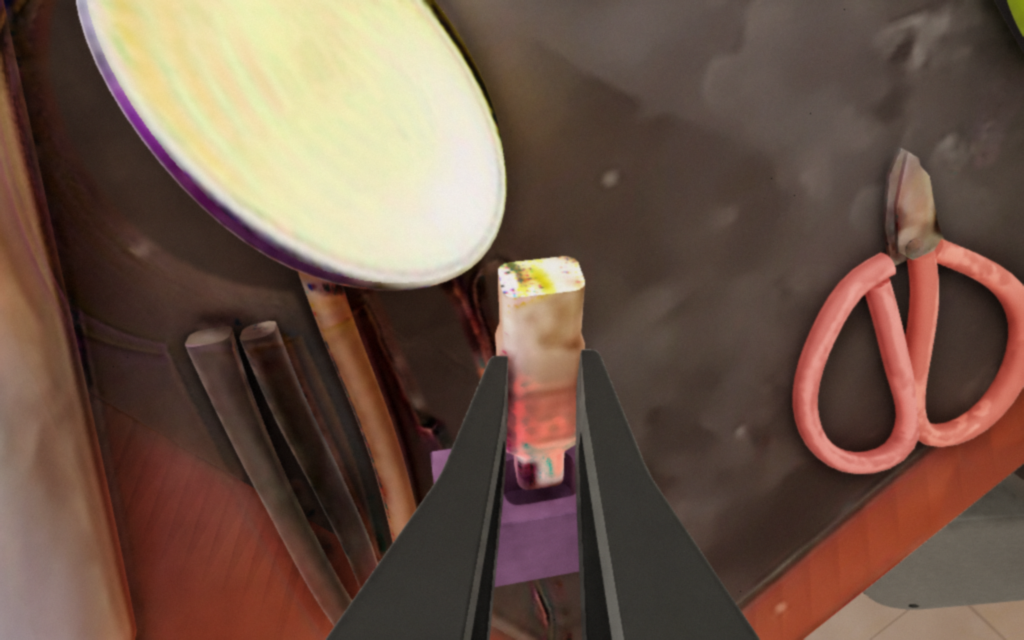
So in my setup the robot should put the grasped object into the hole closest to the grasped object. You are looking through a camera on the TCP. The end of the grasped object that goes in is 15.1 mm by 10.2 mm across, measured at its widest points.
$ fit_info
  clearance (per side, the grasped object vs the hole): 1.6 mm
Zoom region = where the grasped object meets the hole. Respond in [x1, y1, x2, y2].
[420, 290, 670, 540]
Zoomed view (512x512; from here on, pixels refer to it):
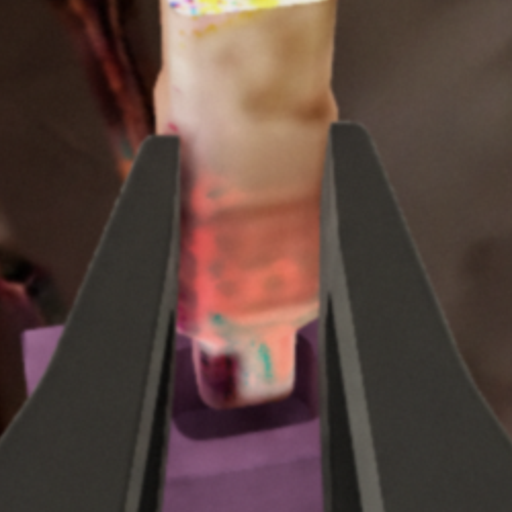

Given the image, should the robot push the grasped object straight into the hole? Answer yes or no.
Yes. It's lined up and straight, so push it straight in.

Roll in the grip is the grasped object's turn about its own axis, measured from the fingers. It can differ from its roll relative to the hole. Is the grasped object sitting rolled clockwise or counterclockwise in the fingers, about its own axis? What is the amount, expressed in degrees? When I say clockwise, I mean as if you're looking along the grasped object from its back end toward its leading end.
counterclockwise, 11 degrees

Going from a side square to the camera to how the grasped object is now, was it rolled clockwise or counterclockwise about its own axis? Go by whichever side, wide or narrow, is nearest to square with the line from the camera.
counterclockwise
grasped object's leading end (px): (242, 369)
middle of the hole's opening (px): (244, 384)
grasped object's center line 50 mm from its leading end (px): (242, 44)
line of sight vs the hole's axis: 36 degrees
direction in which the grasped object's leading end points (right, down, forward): [0.03, 0.75, 0.66]
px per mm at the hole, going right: 8.5
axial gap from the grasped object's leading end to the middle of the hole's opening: 3.0 mm
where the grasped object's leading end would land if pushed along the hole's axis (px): (242, 385)
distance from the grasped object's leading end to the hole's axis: 0.2 mm
